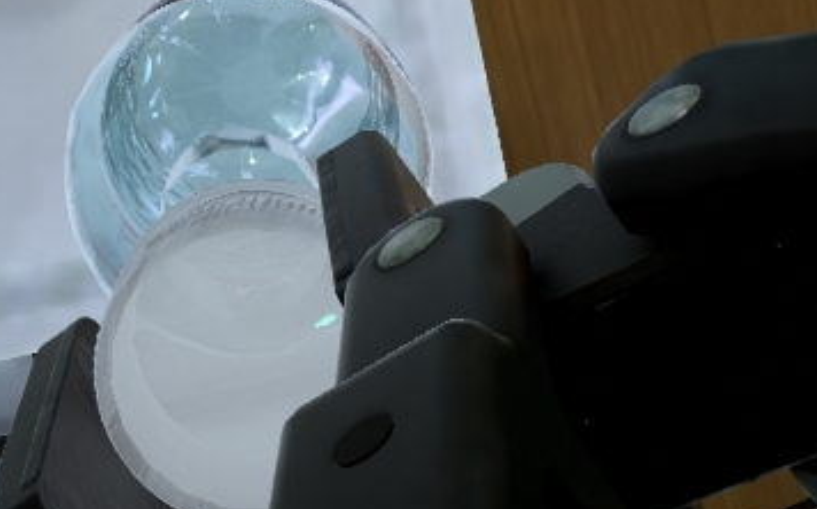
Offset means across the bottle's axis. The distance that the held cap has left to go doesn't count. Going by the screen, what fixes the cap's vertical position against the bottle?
Bring it lower
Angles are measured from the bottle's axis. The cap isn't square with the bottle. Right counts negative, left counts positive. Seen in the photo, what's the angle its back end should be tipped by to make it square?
-3°
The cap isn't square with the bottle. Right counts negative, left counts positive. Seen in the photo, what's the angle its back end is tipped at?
3°
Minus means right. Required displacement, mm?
2.9 mm
